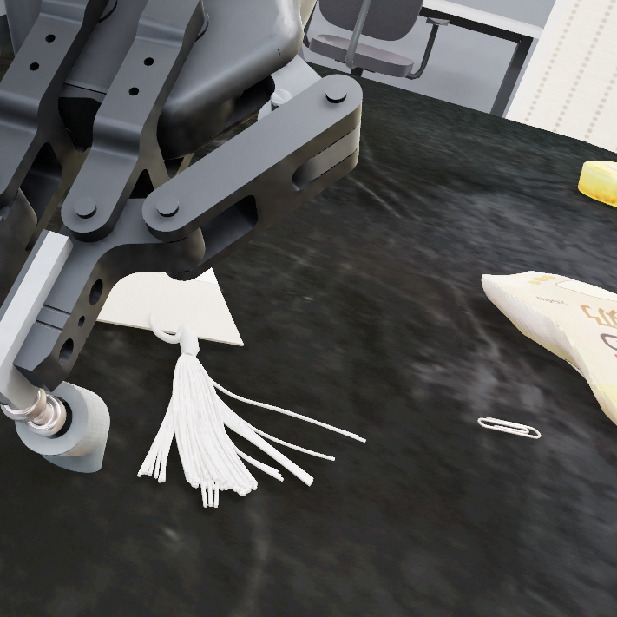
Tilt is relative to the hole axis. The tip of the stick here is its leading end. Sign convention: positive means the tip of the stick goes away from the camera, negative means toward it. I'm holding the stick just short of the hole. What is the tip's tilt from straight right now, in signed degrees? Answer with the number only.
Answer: -6
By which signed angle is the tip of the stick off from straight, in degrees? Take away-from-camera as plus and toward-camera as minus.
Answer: -6°
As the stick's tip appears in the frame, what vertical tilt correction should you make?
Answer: Tip tilted up
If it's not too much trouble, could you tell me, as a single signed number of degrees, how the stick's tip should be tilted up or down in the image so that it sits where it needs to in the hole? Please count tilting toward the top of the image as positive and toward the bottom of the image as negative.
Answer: +10°
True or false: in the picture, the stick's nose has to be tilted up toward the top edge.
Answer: True
